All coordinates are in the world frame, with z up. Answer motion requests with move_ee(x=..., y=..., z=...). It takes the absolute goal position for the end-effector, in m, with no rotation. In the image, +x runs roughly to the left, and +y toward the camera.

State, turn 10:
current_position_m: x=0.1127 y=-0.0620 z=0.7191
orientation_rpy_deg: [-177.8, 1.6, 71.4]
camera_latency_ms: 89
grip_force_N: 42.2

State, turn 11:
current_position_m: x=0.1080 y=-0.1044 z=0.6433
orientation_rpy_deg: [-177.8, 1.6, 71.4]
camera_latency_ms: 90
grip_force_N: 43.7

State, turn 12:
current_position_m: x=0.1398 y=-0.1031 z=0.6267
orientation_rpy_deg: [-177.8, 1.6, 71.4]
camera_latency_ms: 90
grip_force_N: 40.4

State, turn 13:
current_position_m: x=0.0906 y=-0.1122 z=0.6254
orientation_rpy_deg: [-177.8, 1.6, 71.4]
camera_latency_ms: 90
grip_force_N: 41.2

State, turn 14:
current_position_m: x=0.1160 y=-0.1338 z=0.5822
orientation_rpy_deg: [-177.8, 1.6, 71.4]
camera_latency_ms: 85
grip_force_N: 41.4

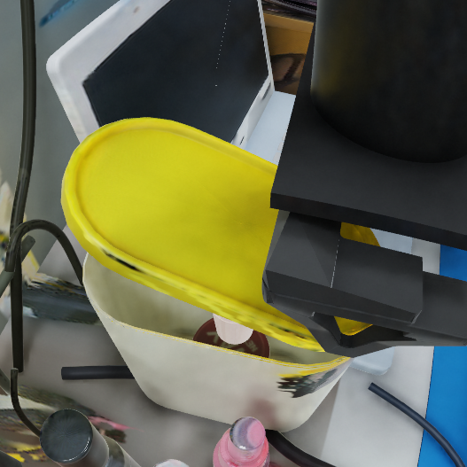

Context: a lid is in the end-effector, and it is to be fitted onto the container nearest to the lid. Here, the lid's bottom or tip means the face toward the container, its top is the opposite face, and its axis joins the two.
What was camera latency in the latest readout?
85 ms

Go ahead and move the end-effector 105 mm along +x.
move_ee(x=0.2210, y=-0.1338, z=0.5822)
